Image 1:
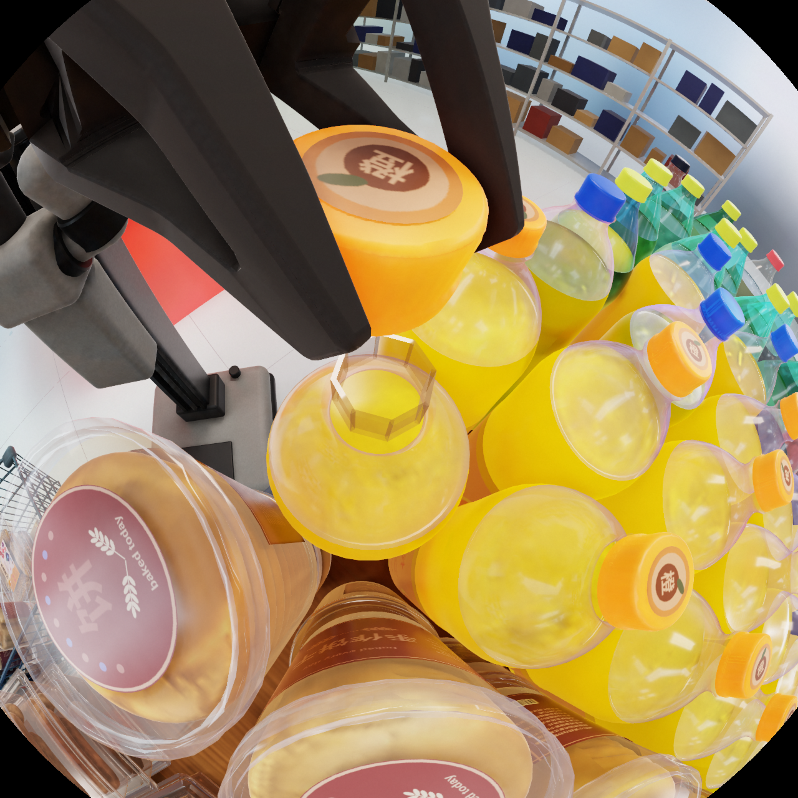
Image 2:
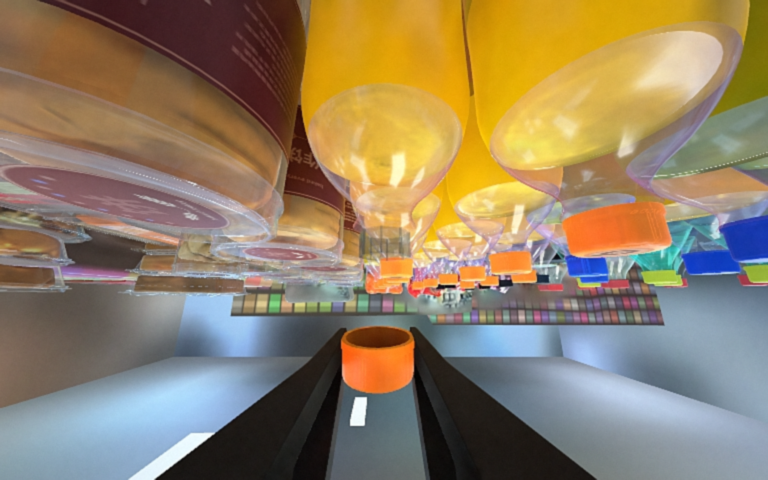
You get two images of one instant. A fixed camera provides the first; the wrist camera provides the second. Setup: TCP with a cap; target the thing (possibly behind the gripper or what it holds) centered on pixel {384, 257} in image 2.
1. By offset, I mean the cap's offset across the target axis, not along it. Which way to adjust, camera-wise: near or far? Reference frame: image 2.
Far.
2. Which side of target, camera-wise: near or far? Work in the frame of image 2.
Near.
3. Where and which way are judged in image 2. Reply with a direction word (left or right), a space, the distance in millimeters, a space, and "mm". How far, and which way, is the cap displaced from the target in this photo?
left 3 mm
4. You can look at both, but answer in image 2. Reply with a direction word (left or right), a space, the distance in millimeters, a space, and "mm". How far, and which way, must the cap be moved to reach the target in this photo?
right 3 mm
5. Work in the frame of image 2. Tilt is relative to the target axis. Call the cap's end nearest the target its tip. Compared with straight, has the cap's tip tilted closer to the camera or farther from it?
Closer to the camera.
